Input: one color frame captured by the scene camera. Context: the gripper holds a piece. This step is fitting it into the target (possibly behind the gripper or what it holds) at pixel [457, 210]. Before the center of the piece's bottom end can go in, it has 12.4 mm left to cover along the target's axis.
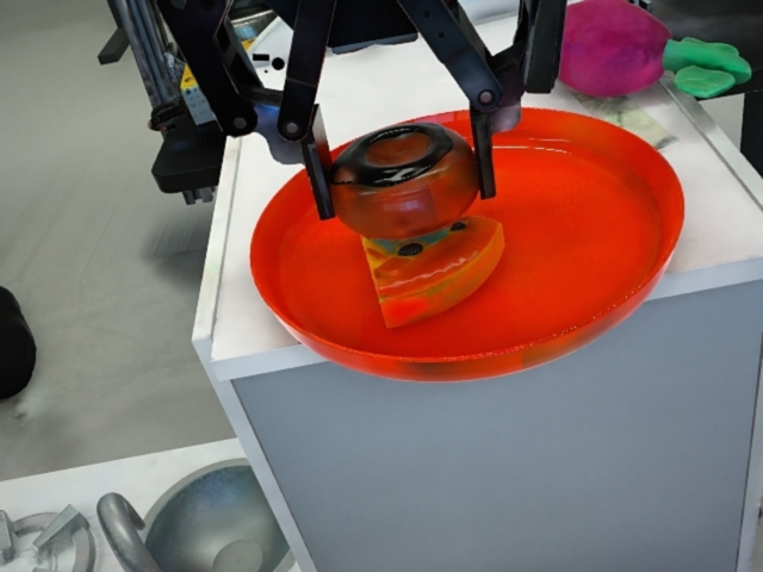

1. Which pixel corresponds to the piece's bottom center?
(409, 204)

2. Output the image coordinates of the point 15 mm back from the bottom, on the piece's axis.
(403, 173)

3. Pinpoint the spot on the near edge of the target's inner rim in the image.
(490, 352)

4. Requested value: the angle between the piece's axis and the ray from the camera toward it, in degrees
59

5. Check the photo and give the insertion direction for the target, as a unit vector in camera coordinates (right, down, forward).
[0.20, 0.77, 0.61]

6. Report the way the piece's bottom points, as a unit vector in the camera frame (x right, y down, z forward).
[0.19, 0.79, 0.59]

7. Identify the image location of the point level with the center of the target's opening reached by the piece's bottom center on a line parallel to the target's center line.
(414, 228)

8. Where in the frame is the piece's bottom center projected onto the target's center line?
(453, 185)

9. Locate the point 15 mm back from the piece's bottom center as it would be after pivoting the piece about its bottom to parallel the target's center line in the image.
(403, 173)

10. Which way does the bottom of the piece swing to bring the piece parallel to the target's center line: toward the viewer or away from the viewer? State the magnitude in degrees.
2° away

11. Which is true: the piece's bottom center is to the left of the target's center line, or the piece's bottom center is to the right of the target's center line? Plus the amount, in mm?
19 mm left

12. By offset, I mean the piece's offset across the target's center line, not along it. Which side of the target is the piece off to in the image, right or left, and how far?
Left, 19 mm

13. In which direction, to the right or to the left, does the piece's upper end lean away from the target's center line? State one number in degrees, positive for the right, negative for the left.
1

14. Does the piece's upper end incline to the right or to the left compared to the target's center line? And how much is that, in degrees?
1° right

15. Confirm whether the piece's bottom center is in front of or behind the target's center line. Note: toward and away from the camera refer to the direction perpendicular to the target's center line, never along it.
In front
